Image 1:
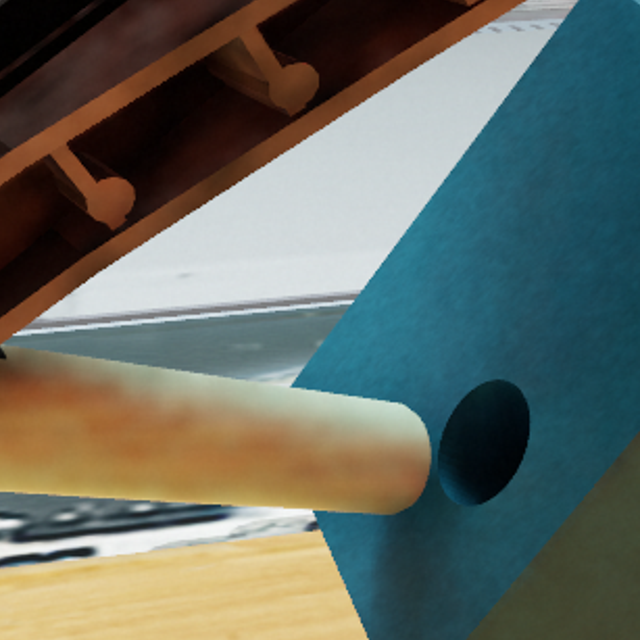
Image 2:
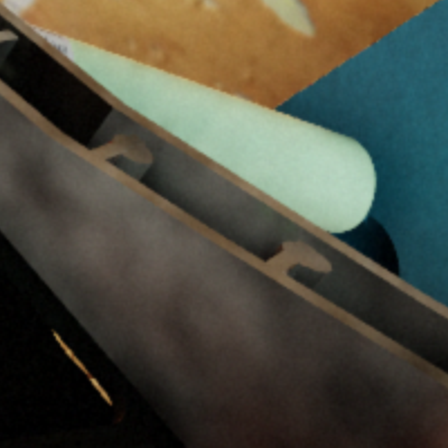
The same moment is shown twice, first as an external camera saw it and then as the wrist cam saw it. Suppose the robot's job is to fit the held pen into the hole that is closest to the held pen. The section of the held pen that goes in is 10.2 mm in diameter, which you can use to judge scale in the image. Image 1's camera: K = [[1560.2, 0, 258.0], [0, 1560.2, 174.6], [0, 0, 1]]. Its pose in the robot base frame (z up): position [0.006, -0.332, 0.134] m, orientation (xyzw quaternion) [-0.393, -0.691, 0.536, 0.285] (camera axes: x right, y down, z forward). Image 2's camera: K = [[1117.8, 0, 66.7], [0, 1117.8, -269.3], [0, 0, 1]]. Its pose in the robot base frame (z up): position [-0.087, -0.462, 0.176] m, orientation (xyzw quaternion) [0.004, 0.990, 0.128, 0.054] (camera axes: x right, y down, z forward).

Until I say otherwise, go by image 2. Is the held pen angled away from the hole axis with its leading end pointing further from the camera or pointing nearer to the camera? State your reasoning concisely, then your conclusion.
If it were straight, the held pen would be seen about 37° from end-on
It's seen about 50° from end-on
Its rear end leans 50 - 37 = 13° further from the camera, so its leading end points nearer to the camera
Answer: Nearer

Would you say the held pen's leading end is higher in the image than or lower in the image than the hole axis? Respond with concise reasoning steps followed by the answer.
Leading end at [348, 186], hole at [353, 268]
Gap along the axis ≈ 2.1 mm
Pushed straight in, it lands at [360, 188]
Its miss has a component of 80.1 px toward the top of the picture
Scale that way ≈ 10.58 px/mm
Offset = 80.1 / 10.58 = 7.6 mm
Answer: Higher
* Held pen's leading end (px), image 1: [402, 459]
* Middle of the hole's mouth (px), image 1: [482, 441]
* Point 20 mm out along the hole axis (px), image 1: [294, 357]
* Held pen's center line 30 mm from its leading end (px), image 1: [87, 426]
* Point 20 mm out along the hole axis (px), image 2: [219, 253]
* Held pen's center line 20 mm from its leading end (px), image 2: [188, 136]
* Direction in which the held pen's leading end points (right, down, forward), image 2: [0.86, 0.38, 0.35]
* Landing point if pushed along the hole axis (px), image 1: [420, 467]
